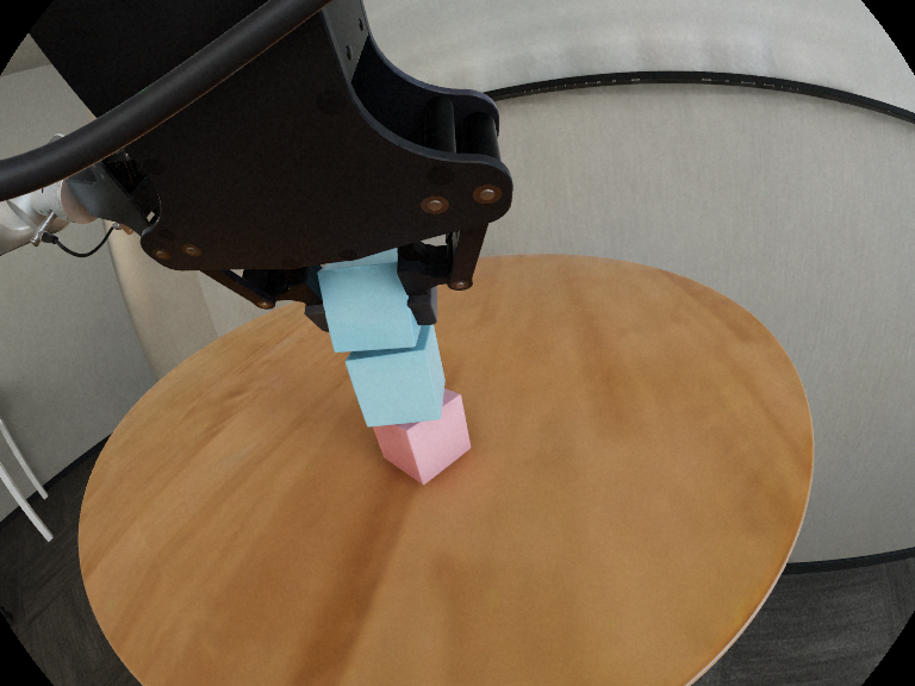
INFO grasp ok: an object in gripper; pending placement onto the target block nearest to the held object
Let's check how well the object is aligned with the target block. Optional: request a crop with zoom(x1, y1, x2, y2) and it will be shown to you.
zoom(270, 220, 450, 400)
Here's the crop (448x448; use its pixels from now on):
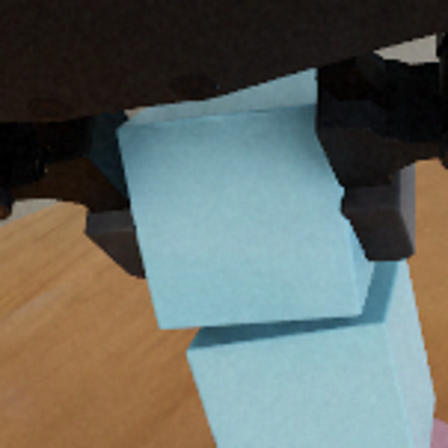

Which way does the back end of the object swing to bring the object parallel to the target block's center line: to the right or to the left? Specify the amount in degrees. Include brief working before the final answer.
Bottom at (278, 281)
30 mm back along its center line: (246, 91)
If it were straight, that would be at (231, 93)
The difference has a component of 14.3 px to the right
At about 6.9 px/mm, that's 14.3 / 6.9 = 2.1 mm
Its back end leans asin(2.1 / 30) = 4° that way, so its bottom points to the left
=> Left, 4 degrees

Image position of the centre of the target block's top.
(300, 293)

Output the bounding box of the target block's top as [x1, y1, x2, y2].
[182, 244, 404, 350]

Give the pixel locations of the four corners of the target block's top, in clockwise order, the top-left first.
(234, 271), (404, 244), (386, 321), (182, 350)

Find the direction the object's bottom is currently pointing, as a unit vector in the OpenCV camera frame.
[0.09, 0.90, 0.42]

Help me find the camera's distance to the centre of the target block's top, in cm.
14.1 cm

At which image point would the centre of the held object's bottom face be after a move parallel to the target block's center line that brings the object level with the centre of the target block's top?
(282, 296)

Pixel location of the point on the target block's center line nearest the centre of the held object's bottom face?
(297, 278)

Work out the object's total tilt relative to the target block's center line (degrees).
5 degrees
